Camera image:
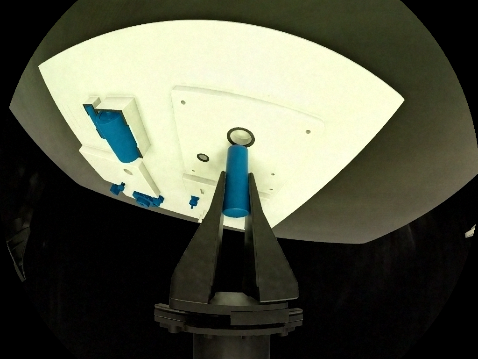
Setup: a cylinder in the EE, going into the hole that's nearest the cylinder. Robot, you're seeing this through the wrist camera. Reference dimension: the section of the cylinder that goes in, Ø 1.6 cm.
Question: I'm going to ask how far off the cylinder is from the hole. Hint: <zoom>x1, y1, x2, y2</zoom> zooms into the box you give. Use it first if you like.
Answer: <zoom>170, 110, 310, 250</zoom>
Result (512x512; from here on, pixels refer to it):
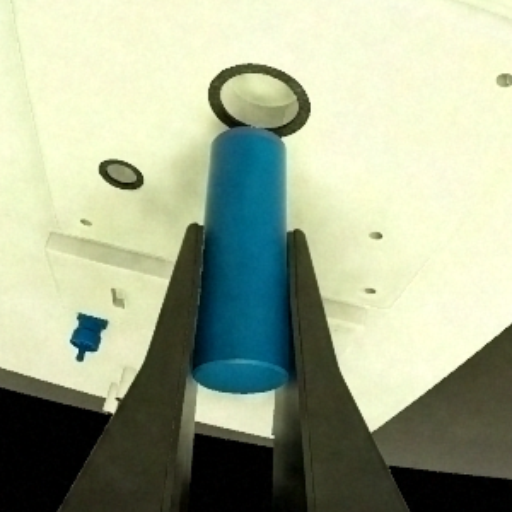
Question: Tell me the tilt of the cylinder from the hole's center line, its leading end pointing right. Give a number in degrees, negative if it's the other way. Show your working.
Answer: Leading end at (248, 151)
30 mm back along its center line: (244, 278)
If it were straight, that would be at (215, 275)
The difference has a component of 28.4 px right
At about 5.59 px/mm, that's 28.4 / 5.59 = 5.1 mm
Its back end leans asin(5.1 / 30) = 10° that way, so its leading end points left
So: -10
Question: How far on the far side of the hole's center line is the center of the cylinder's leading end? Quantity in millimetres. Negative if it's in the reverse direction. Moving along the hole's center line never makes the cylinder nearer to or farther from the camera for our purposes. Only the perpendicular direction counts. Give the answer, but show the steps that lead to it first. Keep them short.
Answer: Leading end at (248, 151), hole at (258, 103)
Gap along the axis ≈ 10.7 mm
Pushed straight in, it lands at (257, 114)
Its miss has a component of 11.3 px away from the camera
Scale that way ≈ 3.22 px/mm
Offset = 11.3 / 3.22 = 3.5 mm
So: 3.5
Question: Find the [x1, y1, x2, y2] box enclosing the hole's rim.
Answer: [220, 73, 298, 131]
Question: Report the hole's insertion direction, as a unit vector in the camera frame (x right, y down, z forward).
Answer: [0.19, -0.84, 0.51]
